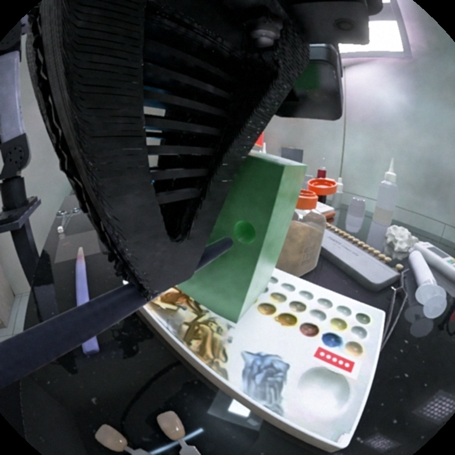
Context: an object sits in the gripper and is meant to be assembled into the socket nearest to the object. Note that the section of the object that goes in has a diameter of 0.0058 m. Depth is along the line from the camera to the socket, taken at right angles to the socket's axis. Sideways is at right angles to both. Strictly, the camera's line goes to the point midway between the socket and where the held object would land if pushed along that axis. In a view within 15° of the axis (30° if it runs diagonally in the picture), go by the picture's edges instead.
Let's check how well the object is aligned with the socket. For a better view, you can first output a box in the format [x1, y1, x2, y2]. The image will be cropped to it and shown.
[200, 200, 300, 300]
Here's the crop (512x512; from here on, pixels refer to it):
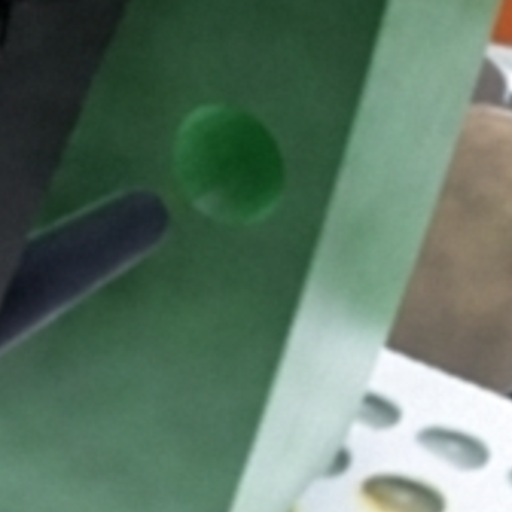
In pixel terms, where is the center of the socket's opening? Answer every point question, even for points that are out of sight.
[227, 166]
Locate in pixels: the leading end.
[152, 211]
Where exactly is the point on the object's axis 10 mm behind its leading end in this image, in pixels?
[67, 260]
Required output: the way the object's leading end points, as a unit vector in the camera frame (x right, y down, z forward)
[0.59, -0.29, 0.75]
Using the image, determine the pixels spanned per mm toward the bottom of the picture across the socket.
13.3
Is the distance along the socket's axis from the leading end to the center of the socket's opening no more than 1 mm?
No
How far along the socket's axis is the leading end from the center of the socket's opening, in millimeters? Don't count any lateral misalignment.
3.6 mm
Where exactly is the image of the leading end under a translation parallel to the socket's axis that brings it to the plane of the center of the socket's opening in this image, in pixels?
[177, 196]
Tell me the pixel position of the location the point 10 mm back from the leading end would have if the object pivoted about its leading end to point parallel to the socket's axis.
[74, 260]
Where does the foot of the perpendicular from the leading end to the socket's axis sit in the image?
[203, 181]
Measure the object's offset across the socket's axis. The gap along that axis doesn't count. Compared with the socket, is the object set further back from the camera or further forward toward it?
Further back
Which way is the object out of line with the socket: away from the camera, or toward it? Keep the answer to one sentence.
It is out of line away from the camera.
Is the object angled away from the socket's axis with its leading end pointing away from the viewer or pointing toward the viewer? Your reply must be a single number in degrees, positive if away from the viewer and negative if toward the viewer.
-4
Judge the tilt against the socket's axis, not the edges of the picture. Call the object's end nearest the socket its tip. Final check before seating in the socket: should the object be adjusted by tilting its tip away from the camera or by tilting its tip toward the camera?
It should be adjusted by tilting its tip 4° away from the camera.
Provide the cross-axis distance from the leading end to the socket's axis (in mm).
5.5 mm
